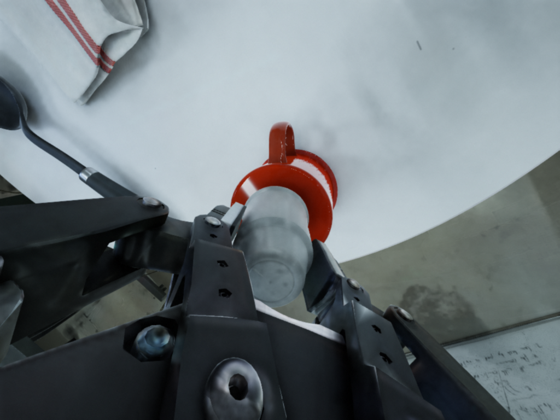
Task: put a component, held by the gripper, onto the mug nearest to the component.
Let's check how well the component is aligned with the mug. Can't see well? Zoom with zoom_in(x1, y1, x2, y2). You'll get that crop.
zoom_in(170, 40, 390, 260)
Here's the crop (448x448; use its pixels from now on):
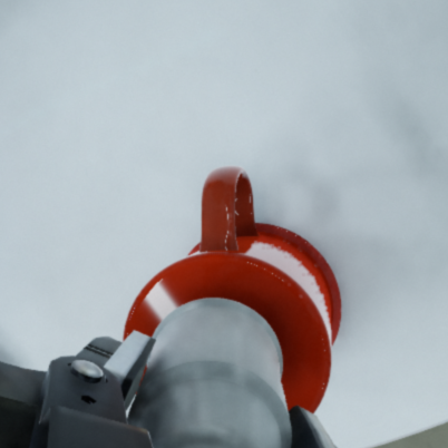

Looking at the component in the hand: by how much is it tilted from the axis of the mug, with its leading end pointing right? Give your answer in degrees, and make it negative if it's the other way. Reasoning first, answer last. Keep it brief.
Leading end at (215, 362)
50 mm back along its center line: (207, 436)
If it were straight, that would be at (165, 436)
The difference has a component of 41.5 px right
At about 4.09 px/mm, that's 41.5 / 4.09 = 10.1 mm
Its rear end leans asin(10.1 / 50) = 12° that way, so its leading end points left
Answer: -12

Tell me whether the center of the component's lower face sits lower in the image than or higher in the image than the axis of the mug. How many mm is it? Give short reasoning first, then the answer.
Leading end at (215, 362), mug at (219, 362)
Gap along the axis ≈ 11.0 mm
Pushed straight on, it lands at (222, 351)
Its miss has a component of 10.9 px up in the image
Scale that way ≈ 2.56 px/mm
Offset = 10.9 / 2.56 = 4.3 mm
Answer: Higher, 4.3 mm

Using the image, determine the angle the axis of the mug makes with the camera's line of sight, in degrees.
25°

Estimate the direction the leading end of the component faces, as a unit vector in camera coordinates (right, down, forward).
[0.02, -0.31, 0.95]

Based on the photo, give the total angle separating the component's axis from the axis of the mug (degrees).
12°
